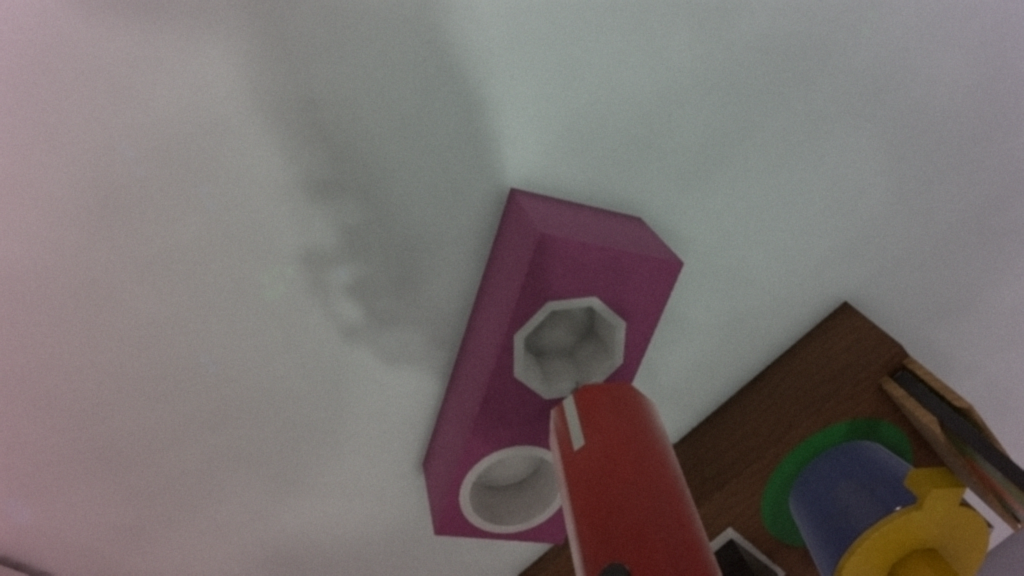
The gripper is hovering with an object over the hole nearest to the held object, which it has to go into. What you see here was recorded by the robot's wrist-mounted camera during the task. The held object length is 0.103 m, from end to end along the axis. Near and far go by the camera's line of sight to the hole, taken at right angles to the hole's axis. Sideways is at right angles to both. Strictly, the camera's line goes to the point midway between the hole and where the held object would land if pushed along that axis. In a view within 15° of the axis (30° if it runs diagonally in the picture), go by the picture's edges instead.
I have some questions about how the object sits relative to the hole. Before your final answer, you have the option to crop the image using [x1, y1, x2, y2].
[470, 186, 860, 576]
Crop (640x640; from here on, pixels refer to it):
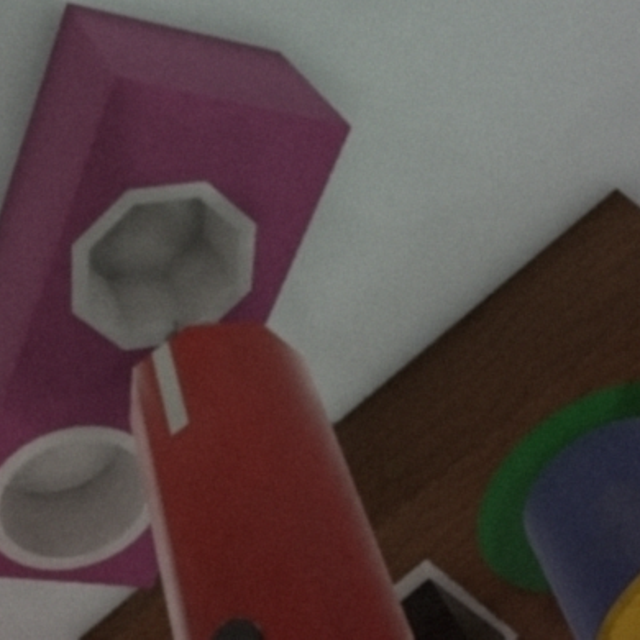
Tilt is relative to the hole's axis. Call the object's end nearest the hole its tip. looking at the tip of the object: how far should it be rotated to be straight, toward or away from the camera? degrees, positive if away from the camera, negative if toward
+2°
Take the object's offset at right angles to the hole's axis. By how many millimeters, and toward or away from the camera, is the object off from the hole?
3.0 mm away from the camera.
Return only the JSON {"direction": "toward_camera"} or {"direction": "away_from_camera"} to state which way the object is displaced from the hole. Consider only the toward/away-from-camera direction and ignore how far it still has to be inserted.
{"direction": "away_from_camera"}
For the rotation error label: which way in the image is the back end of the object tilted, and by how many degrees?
Left, 8°
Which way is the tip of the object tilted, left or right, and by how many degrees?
Right, 8 degrees
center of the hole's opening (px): (164, 268)
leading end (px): (201, 338)
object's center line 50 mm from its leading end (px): (256, 527)
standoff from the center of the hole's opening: 23.6 mm
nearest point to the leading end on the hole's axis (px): (195, 328)
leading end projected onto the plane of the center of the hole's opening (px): (169, 277)
